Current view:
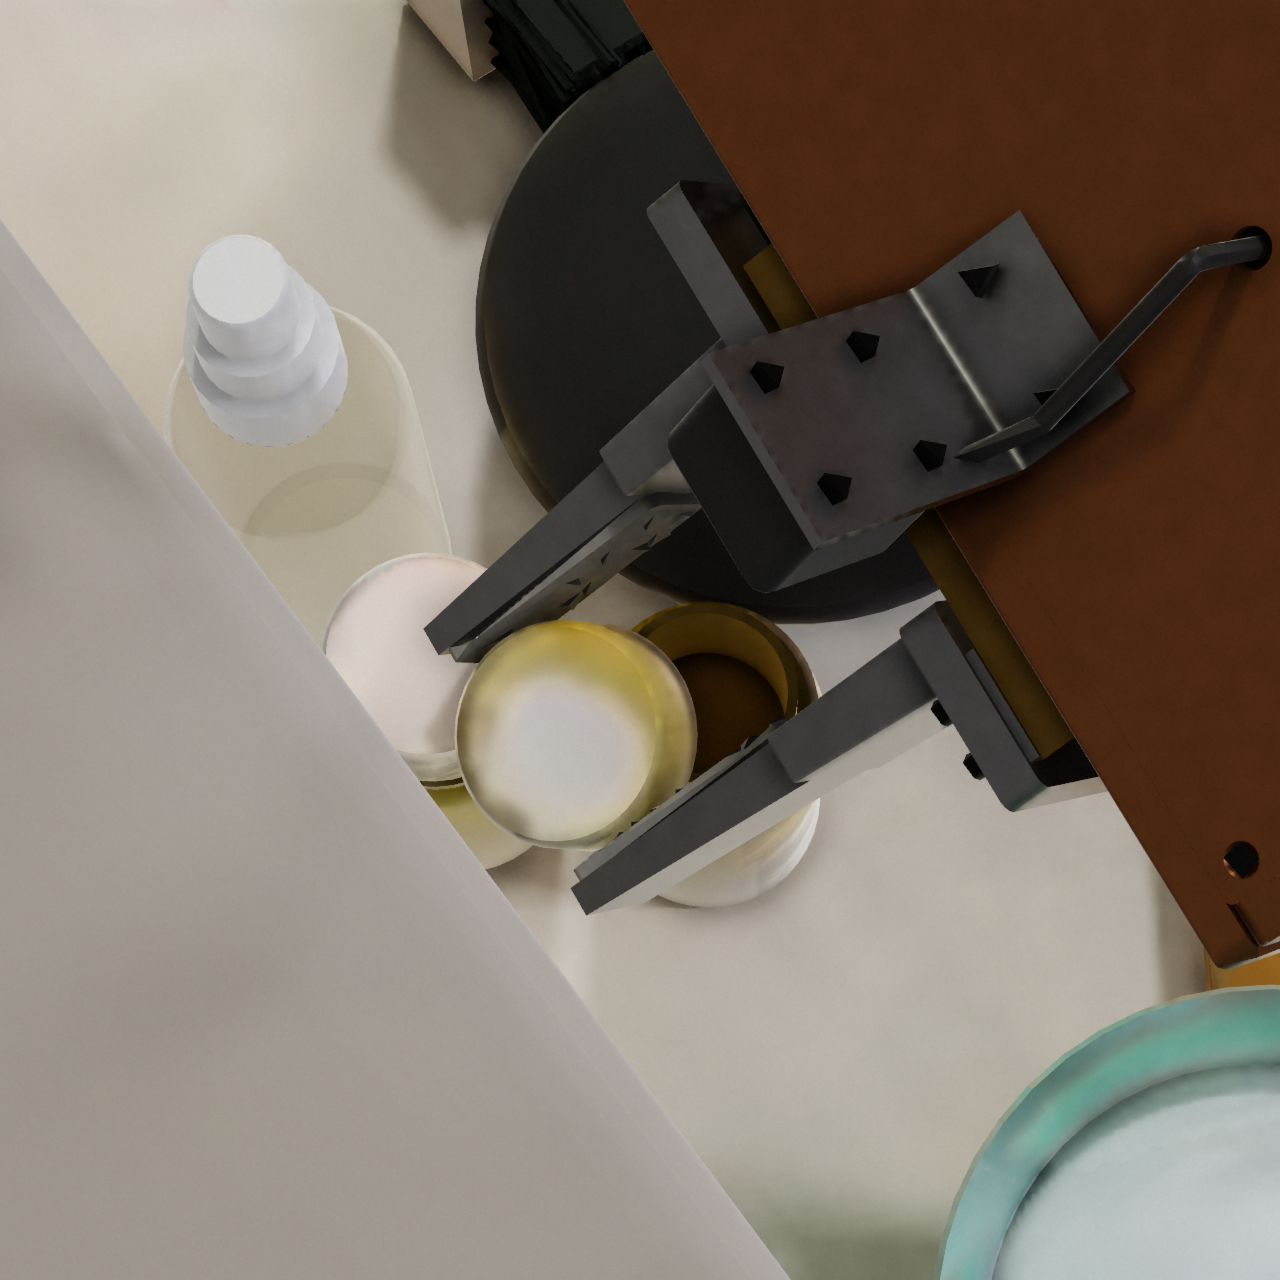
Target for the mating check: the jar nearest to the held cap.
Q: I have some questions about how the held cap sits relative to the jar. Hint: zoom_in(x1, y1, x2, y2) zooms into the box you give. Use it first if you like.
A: zoom_in(310, 340, 1000, 1030)
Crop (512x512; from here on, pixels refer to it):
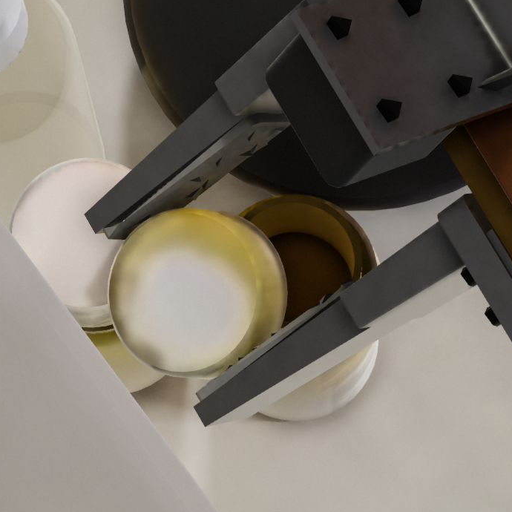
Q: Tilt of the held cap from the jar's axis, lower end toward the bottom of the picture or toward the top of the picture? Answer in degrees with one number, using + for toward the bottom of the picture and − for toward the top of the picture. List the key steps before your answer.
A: Lower end at (210, 294)
10 mm back along its center line: (190, 293)
If it were straight, that would be at (208, 282)
The difference has a component of 9.1 px toward the bottom of the picture
At about 5.28 px/mm, that's 9.1 / 5.28 = 1.7 mm
Its top leans asin(1.7 / 10) = 10° that way, so its lower end points toward the top of the picture
Final answer: -10
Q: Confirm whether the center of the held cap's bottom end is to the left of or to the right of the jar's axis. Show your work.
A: Lower end at (210, 294), jar at (293, 262)
Gap along the axis ≈ 8.4 mm
Pushed straight on, it lands at (212, 304)
Its miss has a component of 81.2 px left
Scale that way ≈ 5.24 px/mm
Offset = 81.2 / 5.24 = 15.5 mm
Final answer: Left
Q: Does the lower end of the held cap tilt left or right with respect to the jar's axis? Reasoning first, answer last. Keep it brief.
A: Lower end at (210, 294)
10 mm back along its center line: (190, 293)
If it were straight, that would be at (208, 282)
The difference has a component of 18.0 px left
At about 5.41 px/mm, that's 18.0 / 5.41 = 3.3 mm
Its top leans asin(3.3 / 10) = 19° that way, so its lower end points right
Final answer: Right
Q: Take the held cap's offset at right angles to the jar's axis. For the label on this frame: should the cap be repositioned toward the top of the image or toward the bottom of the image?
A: Top
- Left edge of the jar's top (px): (224, 262)
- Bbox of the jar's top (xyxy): [225, 195, 361, 328]
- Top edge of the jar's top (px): (293, 194)
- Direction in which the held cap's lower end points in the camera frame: [0.35, 0.05, 0.93]
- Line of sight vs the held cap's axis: 21°
